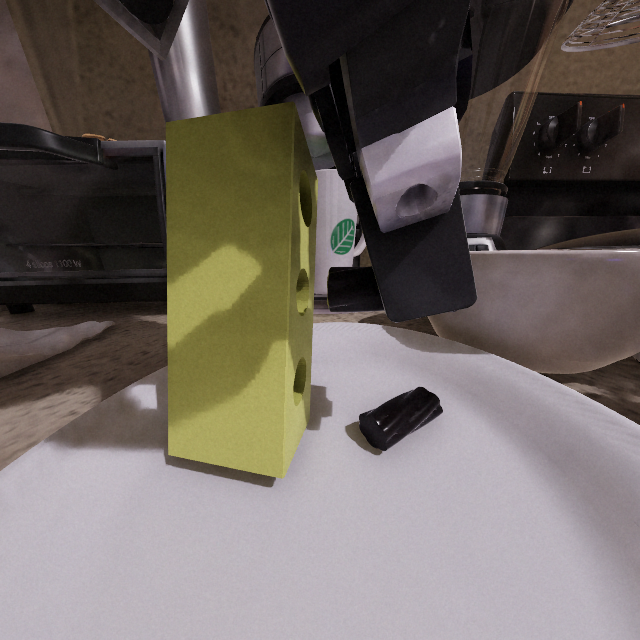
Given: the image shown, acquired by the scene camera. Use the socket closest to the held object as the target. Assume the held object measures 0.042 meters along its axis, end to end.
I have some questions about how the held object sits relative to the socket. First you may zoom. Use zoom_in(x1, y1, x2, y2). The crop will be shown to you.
zoom_in(270, 240, 390, 360)
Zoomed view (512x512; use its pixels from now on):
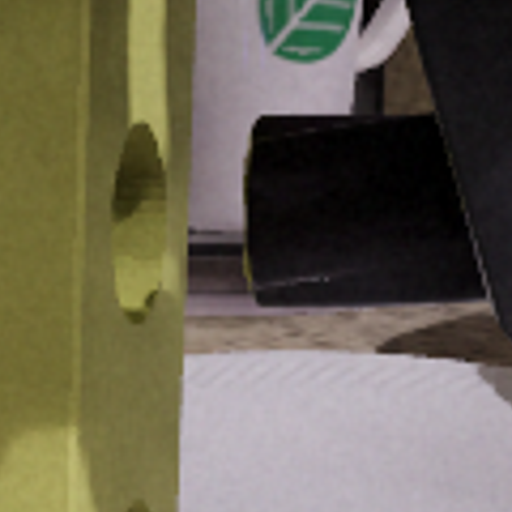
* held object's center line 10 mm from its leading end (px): (362, 210)
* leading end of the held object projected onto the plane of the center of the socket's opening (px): (138, 211)
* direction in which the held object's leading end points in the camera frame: [-0.97, -0.01, 0.24]
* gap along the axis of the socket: 9.7 mm
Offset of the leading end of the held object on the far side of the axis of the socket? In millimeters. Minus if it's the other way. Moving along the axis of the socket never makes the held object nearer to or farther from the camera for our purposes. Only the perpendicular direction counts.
-1.3
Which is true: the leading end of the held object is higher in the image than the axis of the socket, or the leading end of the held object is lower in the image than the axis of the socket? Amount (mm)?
1.3 mm higher
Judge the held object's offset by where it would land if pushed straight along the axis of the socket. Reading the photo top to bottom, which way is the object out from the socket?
Toward the top
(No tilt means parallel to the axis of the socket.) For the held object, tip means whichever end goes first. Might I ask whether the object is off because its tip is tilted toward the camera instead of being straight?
No
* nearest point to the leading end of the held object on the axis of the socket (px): (247, 228)
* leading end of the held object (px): (245, 213)
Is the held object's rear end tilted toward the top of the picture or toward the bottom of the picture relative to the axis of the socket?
up
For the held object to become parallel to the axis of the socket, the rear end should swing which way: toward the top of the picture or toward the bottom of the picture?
down
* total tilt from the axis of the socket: 4°
